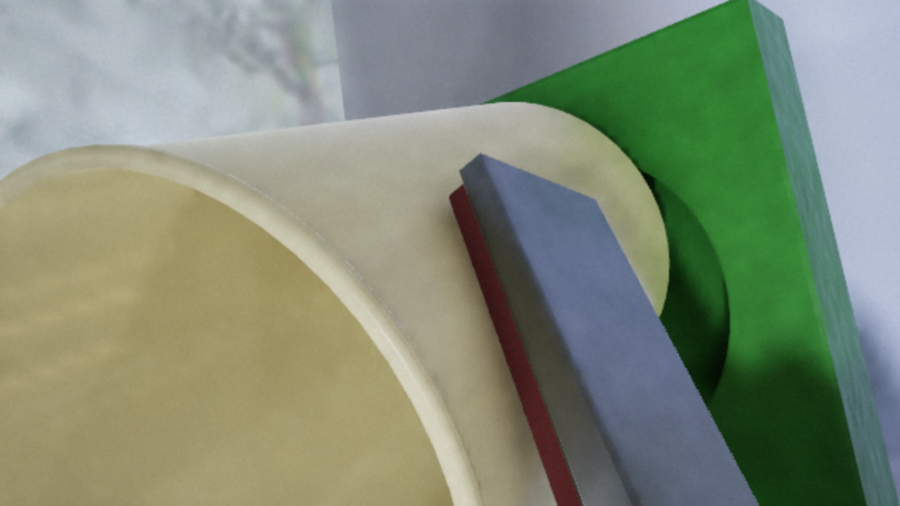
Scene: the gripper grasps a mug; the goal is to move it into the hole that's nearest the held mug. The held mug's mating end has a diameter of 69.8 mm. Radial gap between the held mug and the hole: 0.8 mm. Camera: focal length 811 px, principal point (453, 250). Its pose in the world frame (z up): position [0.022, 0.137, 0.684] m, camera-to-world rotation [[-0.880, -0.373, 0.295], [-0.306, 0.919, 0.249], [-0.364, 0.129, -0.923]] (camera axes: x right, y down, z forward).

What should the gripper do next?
Swing the mug's back end 16° toward the top of the picture and 9° further from the camera, pivoting on its leading end. Move the mug 14.3 mm toward the bottom of the picture and 7.4 mm nearer to the camera. Then slide it straight in.
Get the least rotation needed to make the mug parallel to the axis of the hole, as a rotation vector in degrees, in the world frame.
[10, 16, -3]
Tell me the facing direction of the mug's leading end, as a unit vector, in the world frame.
[-0.05, -0.17, -0.98]
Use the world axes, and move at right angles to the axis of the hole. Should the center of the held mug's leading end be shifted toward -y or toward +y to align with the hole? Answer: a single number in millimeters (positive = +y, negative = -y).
9.1
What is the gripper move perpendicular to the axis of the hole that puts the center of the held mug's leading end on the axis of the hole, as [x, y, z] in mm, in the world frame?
[-12.6, 9.1, 4.2]
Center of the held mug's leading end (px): (518, 253)
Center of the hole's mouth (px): (575, 312)
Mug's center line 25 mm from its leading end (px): (469, 287)
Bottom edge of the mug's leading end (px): (544, 393)
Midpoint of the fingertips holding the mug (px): (323, 354)
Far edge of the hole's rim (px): (453, 317)
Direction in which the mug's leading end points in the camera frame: [0.45, -0.27, 0.85]
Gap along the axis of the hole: 10.6 mm
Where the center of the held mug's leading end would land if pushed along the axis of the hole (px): (543, 253)
